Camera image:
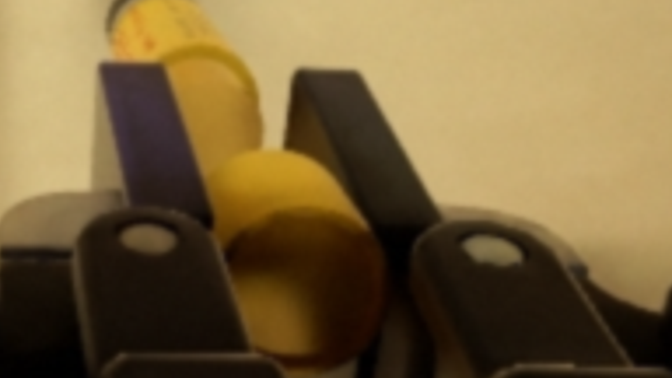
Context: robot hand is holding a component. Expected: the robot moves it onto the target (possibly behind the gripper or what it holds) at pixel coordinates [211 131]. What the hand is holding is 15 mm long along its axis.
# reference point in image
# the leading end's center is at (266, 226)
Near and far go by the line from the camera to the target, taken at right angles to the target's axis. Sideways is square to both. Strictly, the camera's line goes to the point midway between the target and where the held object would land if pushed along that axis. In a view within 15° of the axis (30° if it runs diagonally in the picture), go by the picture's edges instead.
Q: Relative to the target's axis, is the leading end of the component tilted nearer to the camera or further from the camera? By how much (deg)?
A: Nearer, 4°

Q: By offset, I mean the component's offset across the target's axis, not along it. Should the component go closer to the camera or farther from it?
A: Closer

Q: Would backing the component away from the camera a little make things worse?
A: Yes
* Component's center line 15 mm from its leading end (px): (300, 292)
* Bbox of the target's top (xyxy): [159, 80, 263, 182]
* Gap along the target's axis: 29 mm
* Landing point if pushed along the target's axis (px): (222, 147)
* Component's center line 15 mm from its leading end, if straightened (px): (297, 281)
